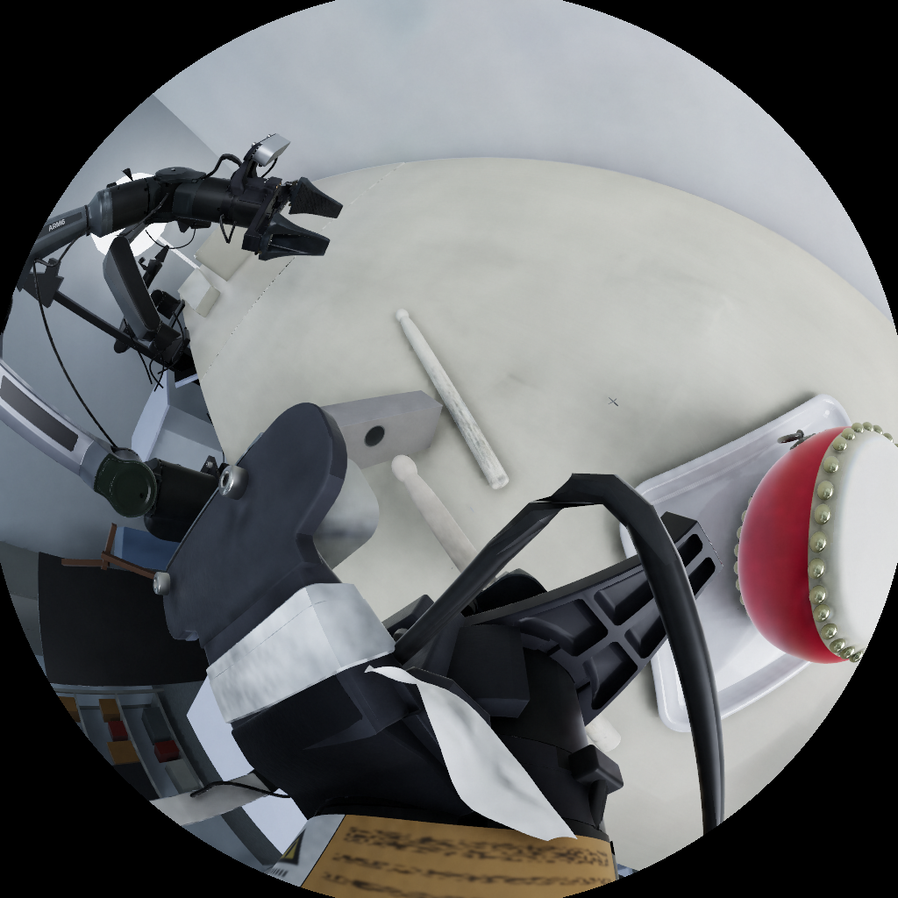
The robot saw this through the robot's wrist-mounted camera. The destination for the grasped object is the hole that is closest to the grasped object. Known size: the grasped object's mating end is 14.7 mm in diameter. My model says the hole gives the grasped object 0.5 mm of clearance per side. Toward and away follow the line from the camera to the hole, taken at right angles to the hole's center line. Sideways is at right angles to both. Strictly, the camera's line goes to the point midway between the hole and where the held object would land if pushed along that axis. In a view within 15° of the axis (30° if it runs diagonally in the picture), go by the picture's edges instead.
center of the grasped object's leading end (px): [396, 457]
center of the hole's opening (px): [374, 436]
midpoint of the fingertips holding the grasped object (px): [496, 598]
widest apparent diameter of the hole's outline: 23 px
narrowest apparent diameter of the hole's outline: 15 px
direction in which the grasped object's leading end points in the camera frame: [-0.56, -0.73, 0.40]
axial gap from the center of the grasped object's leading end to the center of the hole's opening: 24.8 mm
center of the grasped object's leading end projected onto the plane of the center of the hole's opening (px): [375, 436]
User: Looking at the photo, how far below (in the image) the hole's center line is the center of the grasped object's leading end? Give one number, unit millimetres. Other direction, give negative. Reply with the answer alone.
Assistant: 0.2
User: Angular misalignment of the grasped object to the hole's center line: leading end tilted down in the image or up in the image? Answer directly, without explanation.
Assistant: up
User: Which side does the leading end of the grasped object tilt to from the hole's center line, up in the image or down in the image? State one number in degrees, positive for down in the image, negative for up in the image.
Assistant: -11.8
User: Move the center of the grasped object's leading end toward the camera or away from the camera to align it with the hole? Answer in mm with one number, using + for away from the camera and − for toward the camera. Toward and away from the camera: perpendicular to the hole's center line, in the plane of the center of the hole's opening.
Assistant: -0.5
